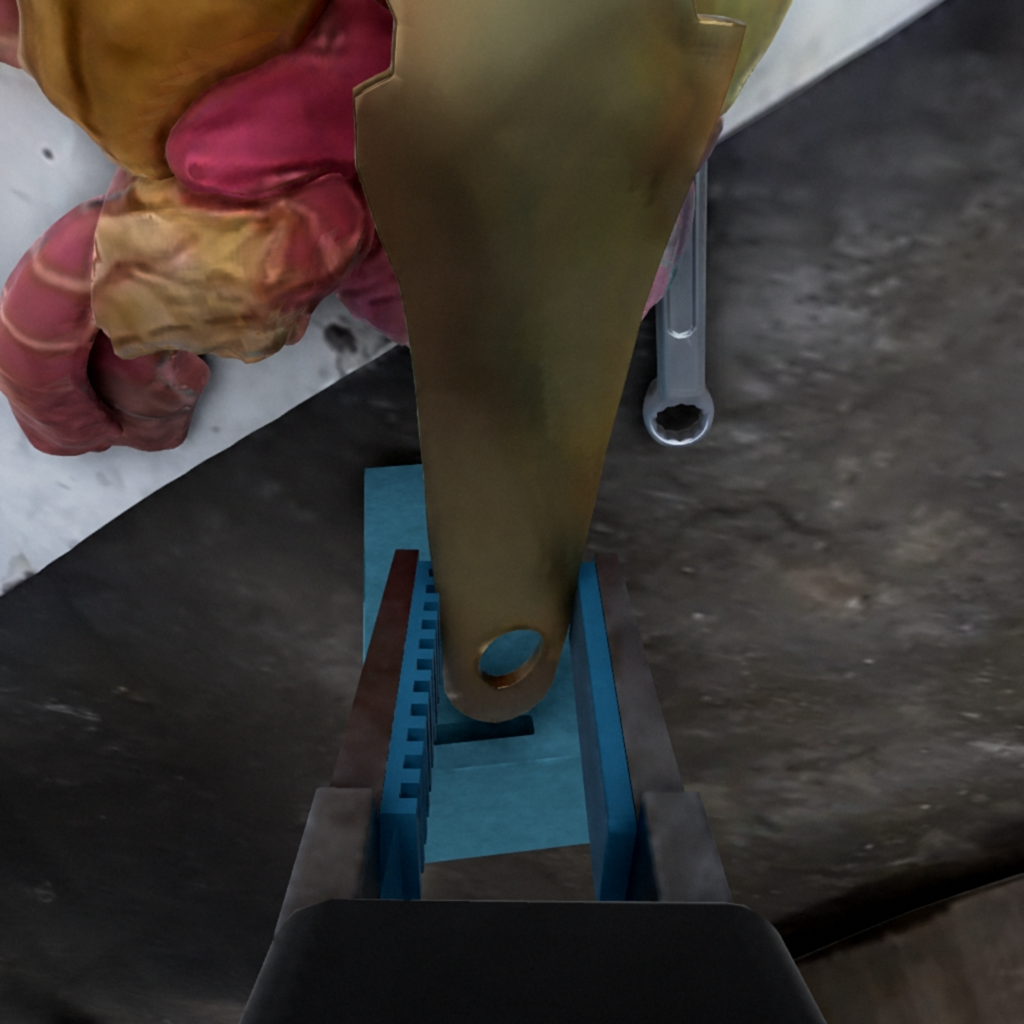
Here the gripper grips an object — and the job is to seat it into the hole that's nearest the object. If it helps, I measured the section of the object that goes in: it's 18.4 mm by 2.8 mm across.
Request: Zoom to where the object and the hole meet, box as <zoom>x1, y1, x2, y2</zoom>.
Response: <zoom>260, 400, 720, 860</zoom>
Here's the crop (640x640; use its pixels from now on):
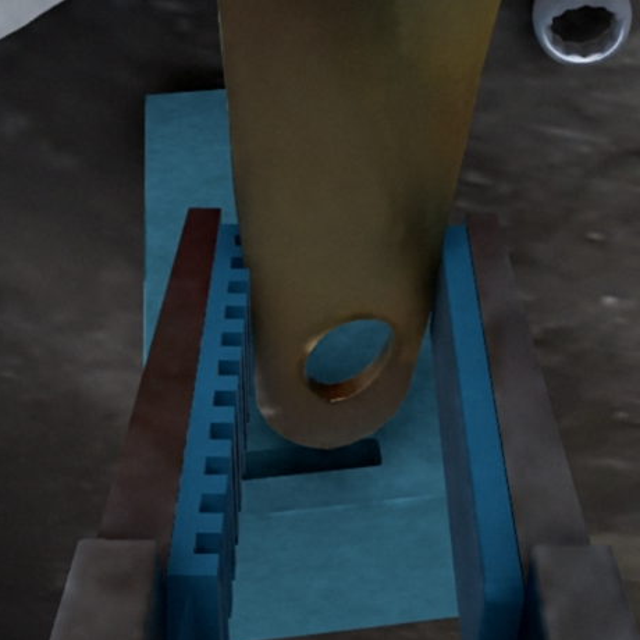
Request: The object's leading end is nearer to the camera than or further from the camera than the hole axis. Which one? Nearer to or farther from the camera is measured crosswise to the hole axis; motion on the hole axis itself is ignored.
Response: Nearer
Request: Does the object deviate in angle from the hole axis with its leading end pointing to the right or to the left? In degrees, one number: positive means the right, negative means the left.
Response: -1.9
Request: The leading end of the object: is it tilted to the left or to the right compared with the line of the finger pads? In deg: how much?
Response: Left, 0.5°
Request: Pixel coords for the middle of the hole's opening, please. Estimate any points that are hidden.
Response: [305, 459]
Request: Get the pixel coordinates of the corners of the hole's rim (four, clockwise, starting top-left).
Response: [228, 453], [377, 437], [382, 465], [230, 481]
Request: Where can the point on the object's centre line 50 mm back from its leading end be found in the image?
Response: [342, 140]
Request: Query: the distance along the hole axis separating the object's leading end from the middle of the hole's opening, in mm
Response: 7.7 mm
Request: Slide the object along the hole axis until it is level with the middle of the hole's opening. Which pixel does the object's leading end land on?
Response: [330, 475]
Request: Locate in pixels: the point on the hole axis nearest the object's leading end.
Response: [303, 424]
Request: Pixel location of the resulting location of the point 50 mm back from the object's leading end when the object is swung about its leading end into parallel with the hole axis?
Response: [324, 139]
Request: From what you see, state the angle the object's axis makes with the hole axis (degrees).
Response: 1.9°
